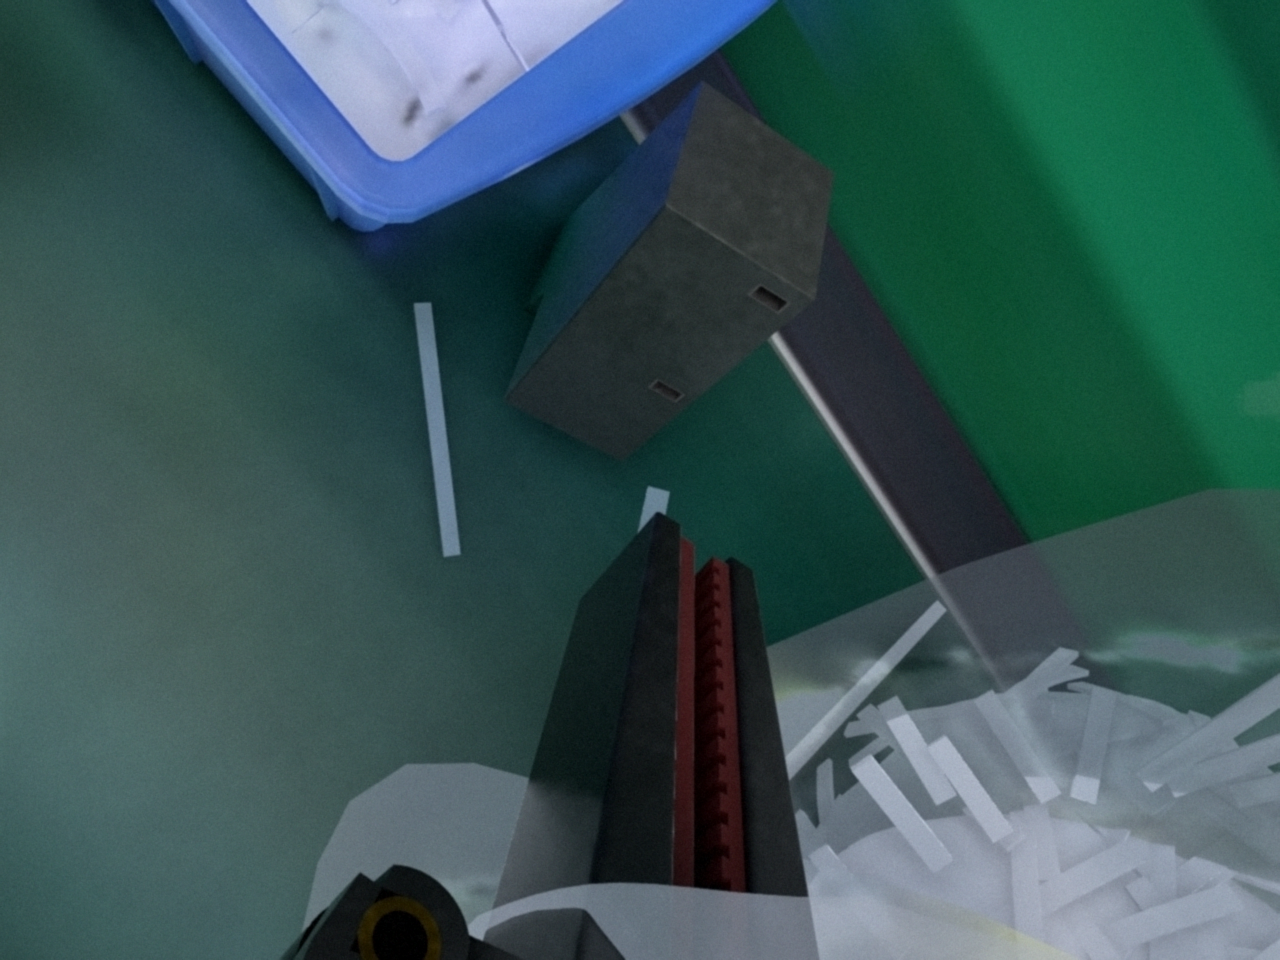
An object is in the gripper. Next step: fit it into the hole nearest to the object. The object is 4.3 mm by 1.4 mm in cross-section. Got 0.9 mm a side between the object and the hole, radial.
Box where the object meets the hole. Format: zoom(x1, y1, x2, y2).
zoom(580, 310, 830, 560)
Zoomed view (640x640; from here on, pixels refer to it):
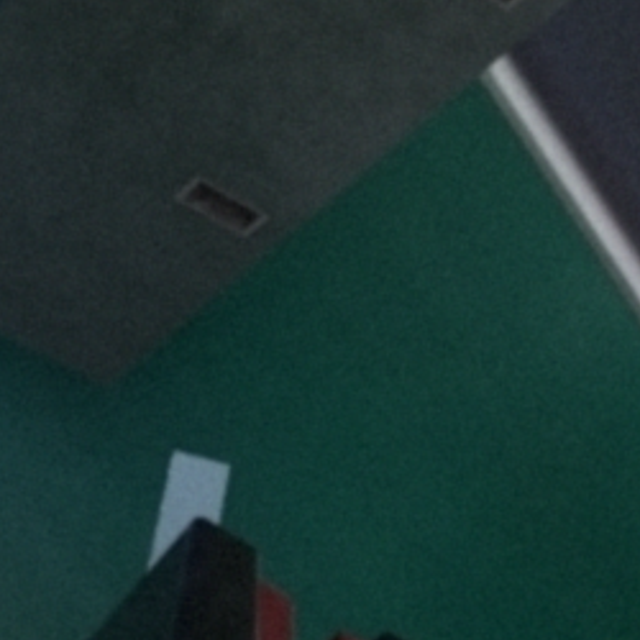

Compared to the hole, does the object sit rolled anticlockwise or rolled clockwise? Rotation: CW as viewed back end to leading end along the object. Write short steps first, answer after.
Across its leading end, its midline runs from (173, 457) to (227, 472)
Matched to the hole, that would run from (177, 450) to (223, 478)
So it's rolled about 21° anticlockwise
=> anticlockwise

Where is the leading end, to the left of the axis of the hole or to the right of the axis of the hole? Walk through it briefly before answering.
Leading end at (200, 464), hole at (221, 207)
Gap along the axis ≈ 25.2 mm
Pushed straight in, it lands at (261, 213)
Its miss has a component of 40.7 px to the right
Scale that way ≈ 12.09 px/mm
Offset = 40.7 / 12.09 = 3.4 mm
=> right

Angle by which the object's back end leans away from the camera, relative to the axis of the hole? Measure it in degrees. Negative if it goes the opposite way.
-17

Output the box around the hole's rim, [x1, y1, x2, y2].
[181, 181, 261, 232]

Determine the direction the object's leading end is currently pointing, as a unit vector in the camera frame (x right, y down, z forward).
[0.15, -0.64, 0.76]

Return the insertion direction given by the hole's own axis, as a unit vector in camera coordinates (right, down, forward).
[0.21, -0.82, 0.54]

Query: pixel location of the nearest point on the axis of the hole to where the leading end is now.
(157, 457)
